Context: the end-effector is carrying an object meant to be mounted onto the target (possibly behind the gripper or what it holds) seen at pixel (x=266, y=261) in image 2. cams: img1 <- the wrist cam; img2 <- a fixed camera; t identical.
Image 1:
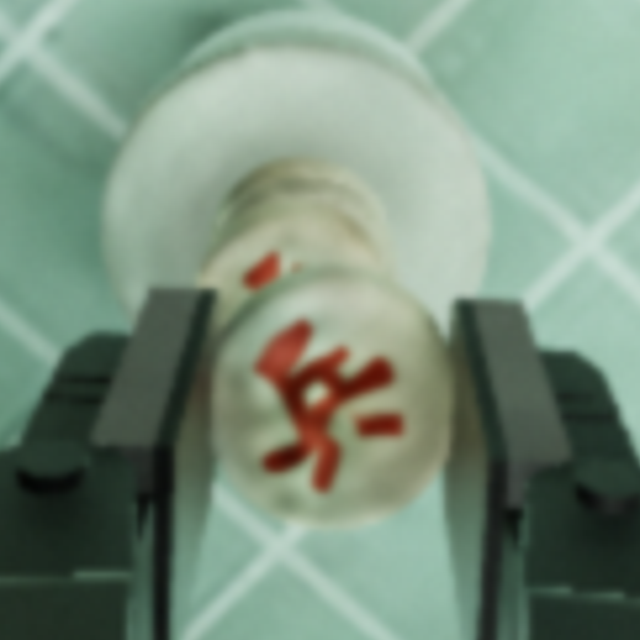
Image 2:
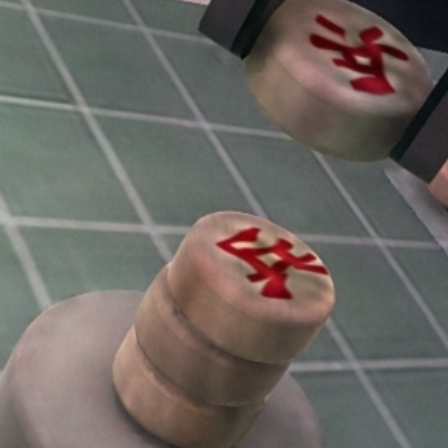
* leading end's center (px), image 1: x=332, y=381
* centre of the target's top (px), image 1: x=293, y=317
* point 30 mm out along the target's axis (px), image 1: x=285, y=424
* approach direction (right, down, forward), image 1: [-0.03, -0.19, 0.98]
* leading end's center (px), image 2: x=323, y=102
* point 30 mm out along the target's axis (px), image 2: x=361, y=109
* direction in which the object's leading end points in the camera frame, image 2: [-0.46, 0.68, 0.57]
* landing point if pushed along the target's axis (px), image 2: x=230, y=259
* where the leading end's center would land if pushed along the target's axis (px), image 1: x=332, y=280

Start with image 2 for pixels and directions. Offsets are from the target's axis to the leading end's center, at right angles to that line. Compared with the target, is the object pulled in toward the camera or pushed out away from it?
Pulled in

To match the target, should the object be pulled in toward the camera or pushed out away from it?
Pushed out

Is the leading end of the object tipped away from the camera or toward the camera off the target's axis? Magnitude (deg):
away, 8°

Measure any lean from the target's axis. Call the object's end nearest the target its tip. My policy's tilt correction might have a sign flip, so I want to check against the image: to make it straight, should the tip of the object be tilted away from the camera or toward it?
The tip should be tilted toward the camera.
